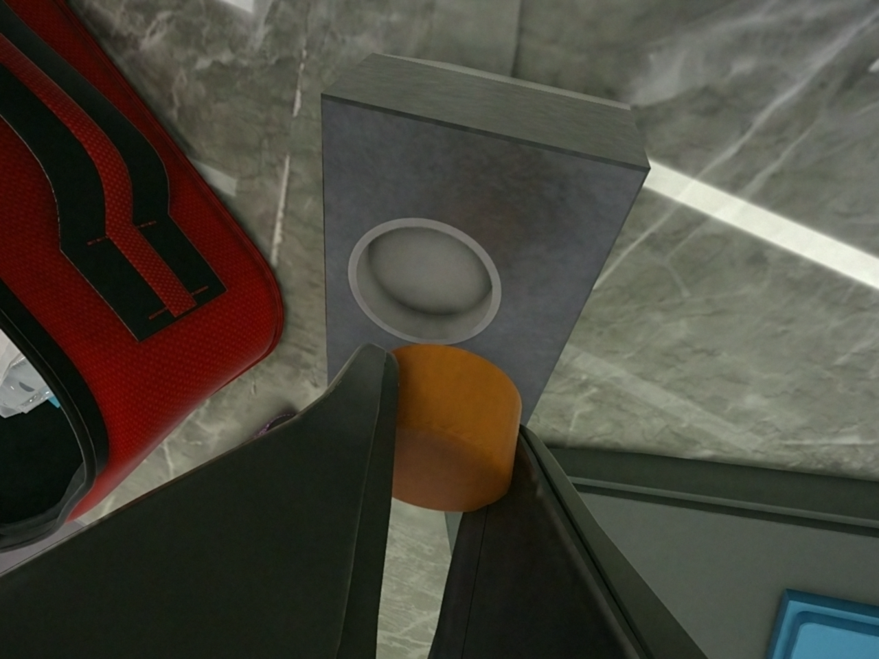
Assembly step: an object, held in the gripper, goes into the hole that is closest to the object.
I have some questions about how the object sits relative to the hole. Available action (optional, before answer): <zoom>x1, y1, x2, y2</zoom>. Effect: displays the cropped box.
<zoom>280, 130, 700, 550</zoom>
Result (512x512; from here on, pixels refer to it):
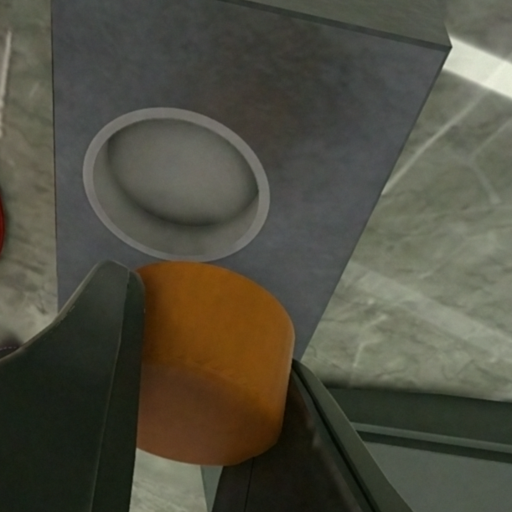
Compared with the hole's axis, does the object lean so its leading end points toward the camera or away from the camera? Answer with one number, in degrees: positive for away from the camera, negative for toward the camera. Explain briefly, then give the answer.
If it were straight, the object would be seen about 51° from end-on
It's seen about 54° from end-on
Its rear end leans 54 - 51 = 3° away from the camera, so its leading end points toward the camera
Answer: -3
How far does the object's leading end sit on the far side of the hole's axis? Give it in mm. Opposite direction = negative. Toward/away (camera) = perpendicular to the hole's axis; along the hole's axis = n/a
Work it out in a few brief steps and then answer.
Leading end at (200, 327), hole at (174, 193)
Gap along the axis ≈ 27.3 mm
Pushed straight in, it lands at (226, 214)
Its miss has a component of 6.0 px away from the camera
Scale that way ≈ 4.21 px/mm
Offset = 6.0 / 4.21 = 1.4 mm
Answer: 1.4
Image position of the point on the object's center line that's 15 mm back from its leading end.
(175, 416)
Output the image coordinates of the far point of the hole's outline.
(160, 251)
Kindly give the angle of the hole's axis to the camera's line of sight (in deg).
39 deg
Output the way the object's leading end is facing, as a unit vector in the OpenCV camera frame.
[0.22, -0.68, 0.69]
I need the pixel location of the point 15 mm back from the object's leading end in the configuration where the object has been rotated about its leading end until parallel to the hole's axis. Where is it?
(179, 414)
